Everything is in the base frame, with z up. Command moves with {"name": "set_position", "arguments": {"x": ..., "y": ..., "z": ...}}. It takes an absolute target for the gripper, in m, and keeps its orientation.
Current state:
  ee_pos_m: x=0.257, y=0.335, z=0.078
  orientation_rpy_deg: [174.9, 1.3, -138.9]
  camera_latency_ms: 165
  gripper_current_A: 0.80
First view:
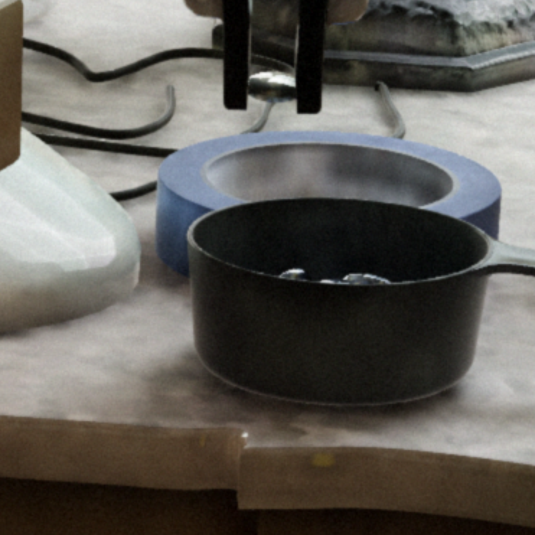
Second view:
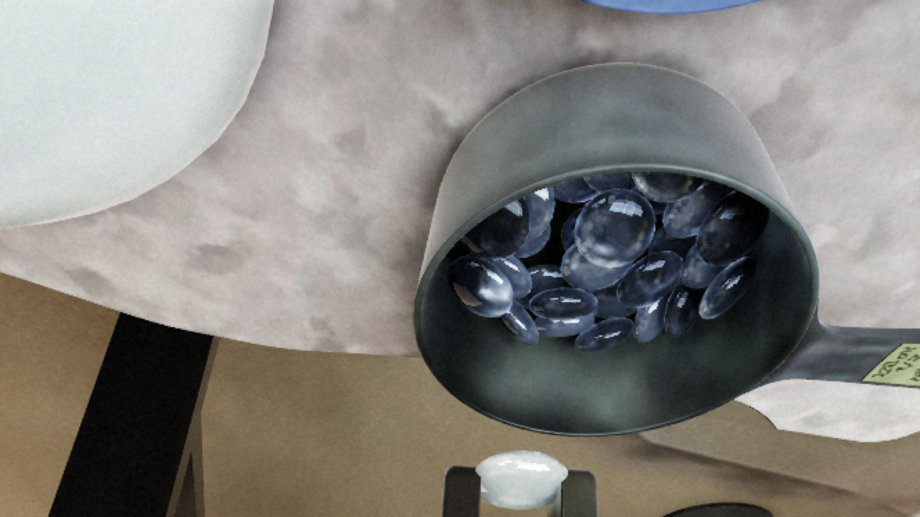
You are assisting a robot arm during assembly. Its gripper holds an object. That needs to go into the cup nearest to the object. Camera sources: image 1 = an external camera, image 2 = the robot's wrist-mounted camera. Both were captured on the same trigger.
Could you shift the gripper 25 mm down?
{"name": "set_position", "arguments": {"x": 0.257, "y": 0.335, "z": 0.053}}
